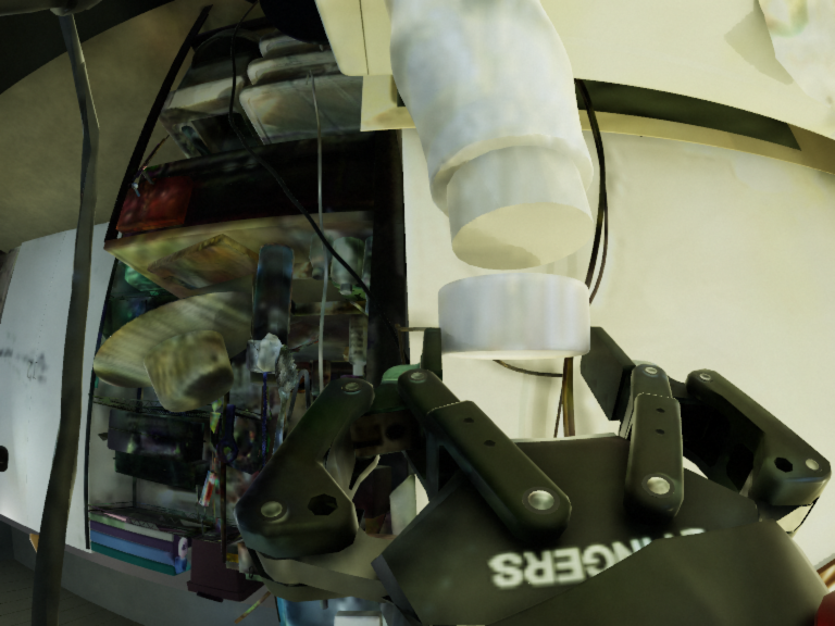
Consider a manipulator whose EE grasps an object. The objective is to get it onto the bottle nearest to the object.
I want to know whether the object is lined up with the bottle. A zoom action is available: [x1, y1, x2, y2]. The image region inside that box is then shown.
[370, 120, 690, 440]
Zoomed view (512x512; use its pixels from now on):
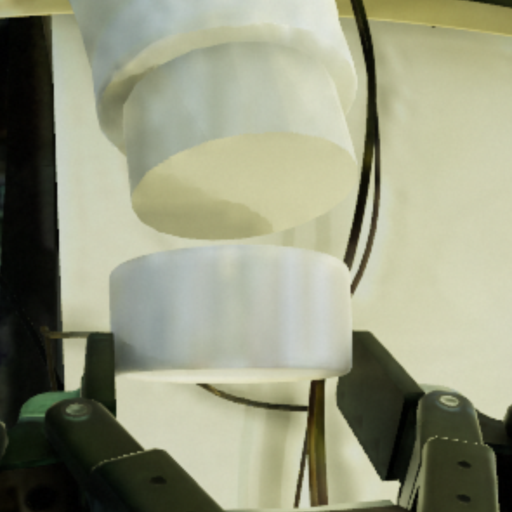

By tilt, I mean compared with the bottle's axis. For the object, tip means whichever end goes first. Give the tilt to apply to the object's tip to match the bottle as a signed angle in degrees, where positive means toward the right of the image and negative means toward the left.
-6°
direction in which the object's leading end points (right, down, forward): [0.01, -0.99, 0.16]
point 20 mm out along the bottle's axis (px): (260,272)
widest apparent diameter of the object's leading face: 239 px
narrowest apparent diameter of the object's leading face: 52 px
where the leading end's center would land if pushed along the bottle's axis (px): (222,226)

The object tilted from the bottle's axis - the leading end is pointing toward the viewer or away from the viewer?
toward

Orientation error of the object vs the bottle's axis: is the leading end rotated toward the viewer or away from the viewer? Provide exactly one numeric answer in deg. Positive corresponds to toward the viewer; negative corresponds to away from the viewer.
7
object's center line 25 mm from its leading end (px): (231,371)
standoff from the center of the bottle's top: 13 mm
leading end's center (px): (229,273)
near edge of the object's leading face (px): (219,242)

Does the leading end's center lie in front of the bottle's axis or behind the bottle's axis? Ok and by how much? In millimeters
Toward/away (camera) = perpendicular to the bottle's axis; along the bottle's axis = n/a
behind, 17 mm

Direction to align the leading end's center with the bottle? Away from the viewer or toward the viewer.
toward
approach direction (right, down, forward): [-0.06, -0.95, 0.31]
